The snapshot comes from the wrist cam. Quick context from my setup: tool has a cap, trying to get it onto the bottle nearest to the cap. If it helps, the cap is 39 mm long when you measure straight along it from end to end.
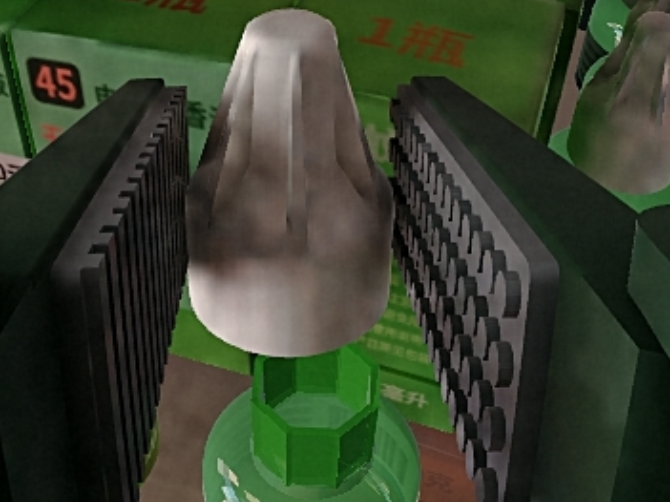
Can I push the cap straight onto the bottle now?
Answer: Not yet. Tilt the cap's rear end 6.3° toward the camera, pivoting on its leading end. Shift the cap 4.3 mm right and 2.8 mm away from the camera. Then slide it straight on.
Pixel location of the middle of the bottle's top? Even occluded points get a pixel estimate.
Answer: (316, 382)
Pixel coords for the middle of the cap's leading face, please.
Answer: (289, 286)
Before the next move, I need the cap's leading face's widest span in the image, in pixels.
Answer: 198 px
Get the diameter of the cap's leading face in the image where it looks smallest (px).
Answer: 134 px
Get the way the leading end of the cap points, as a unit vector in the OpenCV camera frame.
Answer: [-0.02, 0.66, 0.75]
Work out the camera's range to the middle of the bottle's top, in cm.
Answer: 15.0 cm
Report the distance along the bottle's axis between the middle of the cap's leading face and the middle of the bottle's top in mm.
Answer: 25.8 mm
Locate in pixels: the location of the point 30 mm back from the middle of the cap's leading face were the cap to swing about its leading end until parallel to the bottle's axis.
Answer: (291, 110)
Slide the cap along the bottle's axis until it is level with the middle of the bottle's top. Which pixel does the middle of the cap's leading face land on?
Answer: (288, 395)
